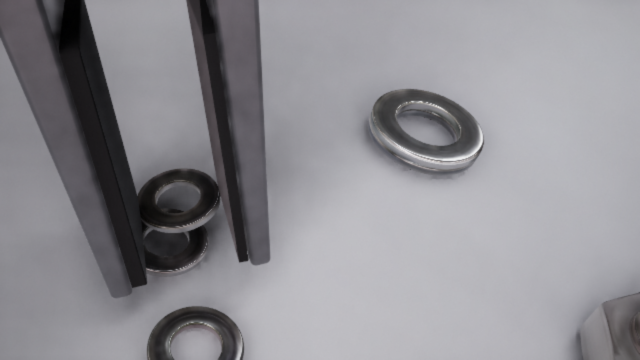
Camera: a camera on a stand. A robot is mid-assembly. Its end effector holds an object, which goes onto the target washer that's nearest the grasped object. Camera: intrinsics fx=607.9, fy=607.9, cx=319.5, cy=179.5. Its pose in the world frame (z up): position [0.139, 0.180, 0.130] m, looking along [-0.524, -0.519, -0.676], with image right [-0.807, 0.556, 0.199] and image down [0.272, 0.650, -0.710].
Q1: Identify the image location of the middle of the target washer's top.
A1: (166, 238)
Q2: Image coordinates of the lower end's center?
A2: (179, 201)
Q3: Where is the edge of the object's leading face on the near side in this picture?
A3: (177, 233)
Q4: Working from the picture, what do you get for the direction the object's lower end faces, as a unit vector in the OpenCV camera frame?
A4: [-0.01, 0.70, 0.71]
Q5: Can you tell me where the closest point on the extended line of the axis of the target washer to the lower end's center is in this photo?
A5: (167, 226)
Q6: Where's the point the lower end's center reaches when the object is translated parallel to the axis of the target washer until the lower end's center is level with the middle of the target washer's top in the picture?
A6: (178, 214)
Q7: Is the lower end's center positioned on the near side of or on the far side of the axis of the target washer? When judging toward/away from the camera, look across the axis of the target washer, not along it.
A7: Far side
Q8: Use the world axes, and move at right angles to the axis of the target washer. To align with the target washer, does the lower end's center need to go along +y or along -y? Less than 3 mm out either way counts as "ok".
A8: +y
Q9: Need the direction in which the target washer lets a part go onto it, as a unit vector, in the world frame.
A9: [0.00, 0.00, -1.00]
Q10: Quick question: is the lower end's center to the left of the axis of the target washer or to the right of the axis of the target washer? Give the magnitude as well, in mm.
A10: Right, 2.5 mm
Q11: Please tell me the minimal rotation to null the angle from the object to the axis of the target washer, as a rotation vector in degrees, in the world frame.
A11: [-5, -10, 0]
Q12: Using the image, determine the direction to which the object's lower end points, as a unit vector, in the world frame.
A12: [-0.17, 0.08, -0.98]
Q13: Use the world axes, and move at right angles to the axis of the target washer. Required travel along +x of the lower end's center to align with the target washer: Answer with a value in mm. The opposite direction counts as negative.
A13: 5.8
